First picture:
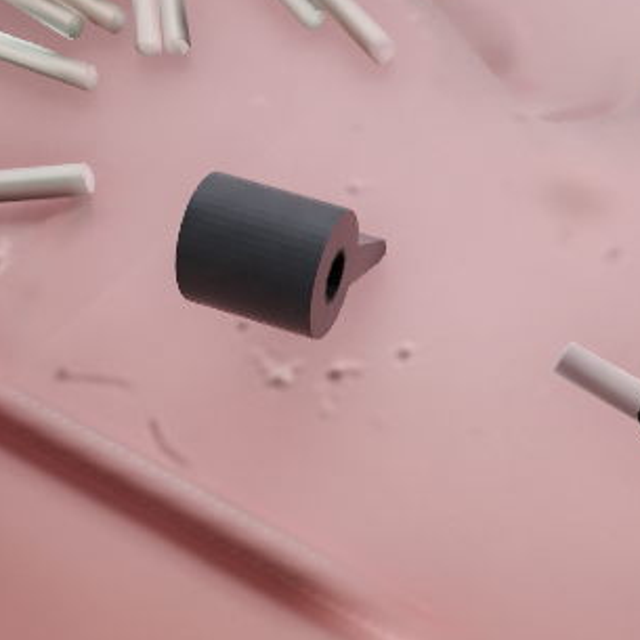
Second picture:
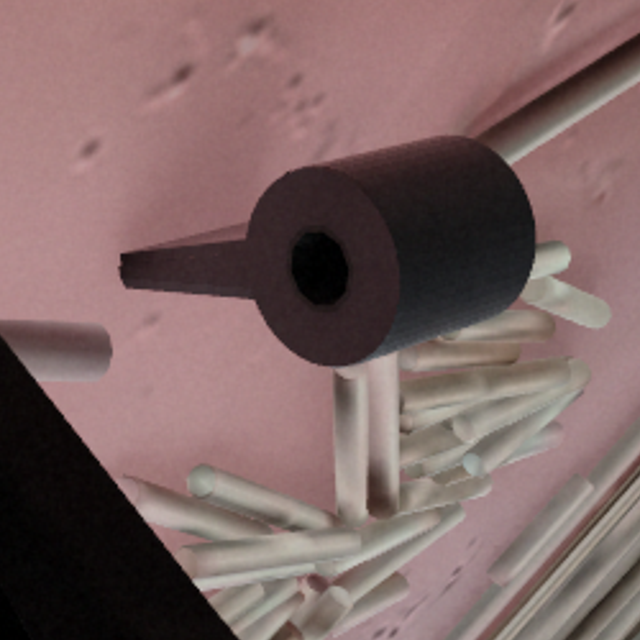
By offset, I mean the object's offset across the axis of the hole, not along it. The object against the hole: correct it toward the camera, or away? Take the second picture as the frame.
away
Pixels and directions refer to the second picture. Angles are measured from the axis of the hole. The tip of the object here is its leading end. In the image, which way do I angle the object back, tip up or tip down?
Tip up
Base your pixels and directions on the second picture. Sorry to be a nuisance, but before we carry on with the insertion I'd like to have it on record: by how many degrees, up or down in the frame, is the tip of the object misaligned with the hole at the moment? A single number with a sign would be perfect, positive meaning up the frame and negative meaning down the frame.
-14.0°
